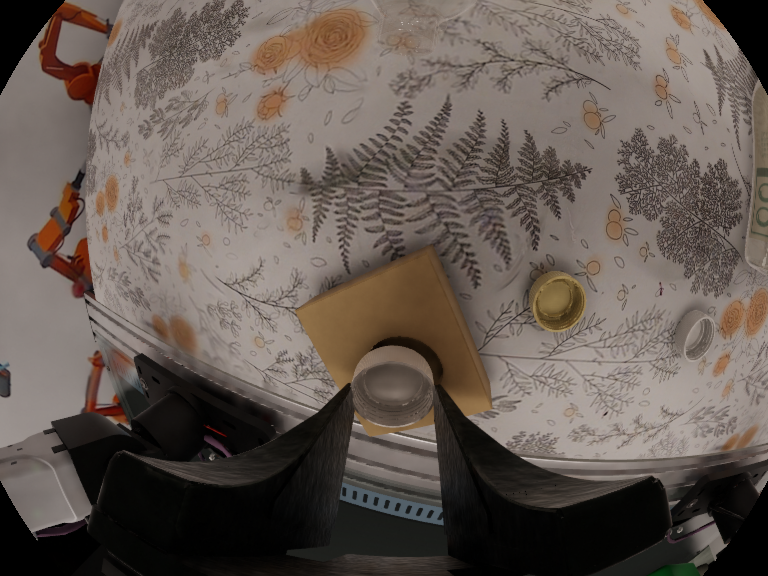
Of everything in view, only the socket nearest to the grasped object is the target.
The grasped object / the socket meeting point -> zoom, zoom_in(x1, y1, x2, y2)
zoom_in(300, 290, 490, 480)
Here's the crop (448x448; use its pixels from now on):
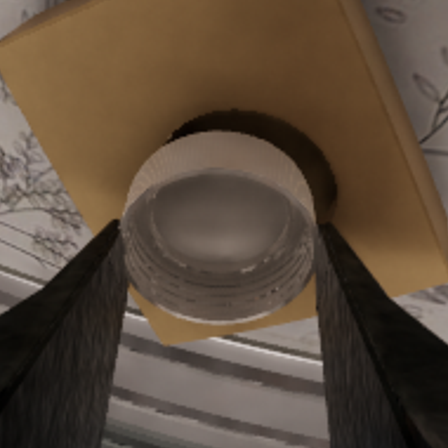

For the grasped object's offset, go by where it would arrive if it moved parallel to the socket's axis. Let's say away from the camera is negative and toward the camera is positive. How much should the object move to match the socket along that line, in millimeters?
+2.7 mm

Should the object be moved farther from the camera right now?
No

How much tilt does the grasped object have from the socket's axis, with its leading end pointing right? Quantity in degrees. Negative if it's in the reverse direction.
-11

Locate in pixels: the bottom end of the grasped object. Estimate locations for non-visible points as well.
(220,206)

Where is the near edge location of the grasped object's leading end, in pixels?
(247,131)

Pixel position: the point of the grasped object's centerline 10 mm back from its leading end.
(218,234)

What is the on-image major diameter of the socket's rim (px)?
185

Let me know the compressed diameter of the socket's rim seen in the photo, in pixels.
152

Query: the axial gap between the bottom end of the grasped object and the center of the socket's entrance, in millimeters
4.4

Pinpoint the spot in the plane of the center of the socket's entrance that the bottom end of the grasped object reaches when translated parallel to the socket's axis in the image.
(224,196)
